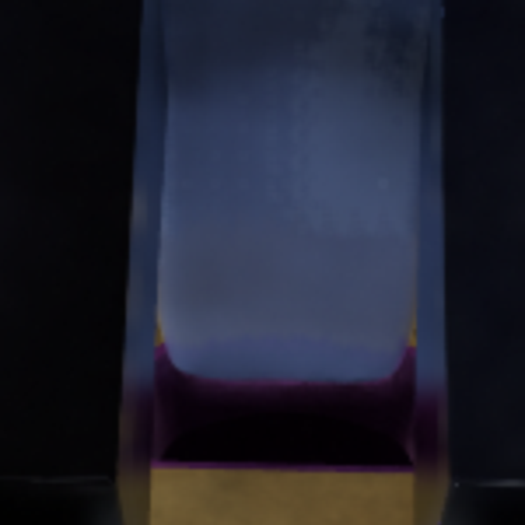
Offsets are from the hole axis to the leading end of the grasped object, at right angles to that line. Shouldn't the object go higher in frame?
No
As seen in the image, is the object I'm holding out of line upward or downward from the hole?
upward
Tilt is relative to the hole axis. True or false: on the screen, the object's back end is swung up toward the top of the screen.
True
